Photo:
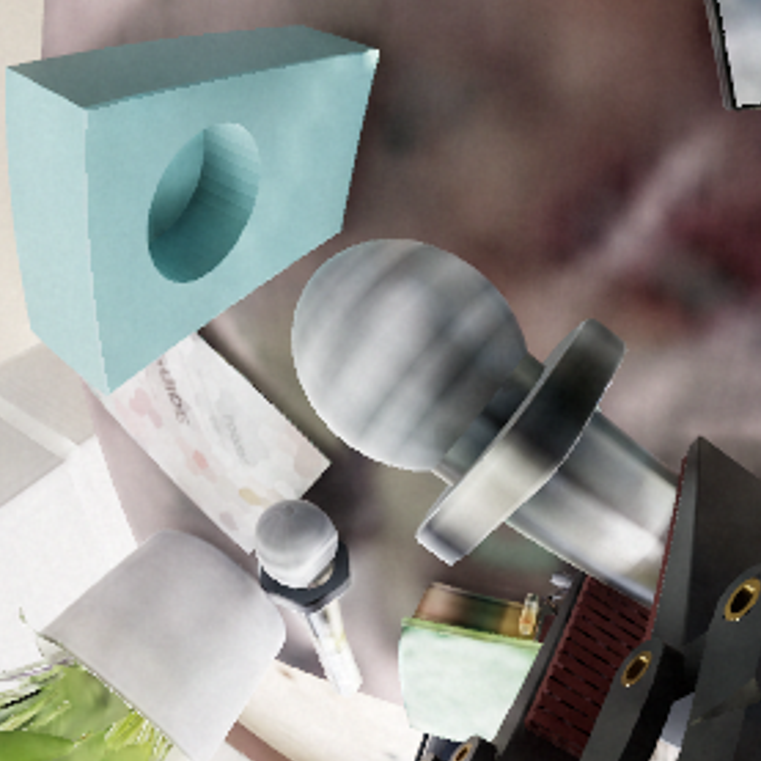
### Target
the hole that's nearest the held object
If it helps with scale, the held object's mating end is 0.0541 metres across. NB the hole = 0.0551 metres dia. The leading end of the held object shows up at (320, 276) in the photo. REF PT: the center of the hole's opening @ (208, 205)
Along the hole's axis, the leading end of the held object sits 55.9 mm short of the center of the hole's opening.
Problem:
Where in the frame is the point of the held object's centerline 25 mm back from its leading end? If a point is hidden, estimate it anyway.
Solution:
(391, 339)
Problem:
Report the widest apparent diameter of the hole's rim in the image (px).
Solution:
170
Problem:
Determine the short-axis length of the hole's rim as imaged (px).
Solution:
97
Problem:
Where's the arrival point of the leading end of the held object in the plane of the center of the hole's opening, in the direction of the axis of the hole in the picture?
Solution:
(172, 199)
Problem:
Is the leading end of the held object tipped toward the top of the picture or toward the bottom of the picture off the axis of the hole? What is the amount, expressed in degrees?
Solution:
15 degrees up
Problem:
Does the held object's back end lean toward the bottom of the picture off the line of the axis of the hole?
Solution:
Yes
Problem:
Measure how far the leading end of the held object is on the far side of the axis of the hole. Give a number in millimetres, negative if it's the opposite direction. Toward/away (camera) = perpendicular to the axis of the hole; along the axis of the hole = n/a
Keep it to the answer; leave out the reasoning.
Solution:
-18.0
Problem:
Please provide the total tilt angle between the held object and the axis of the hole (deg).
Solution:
16
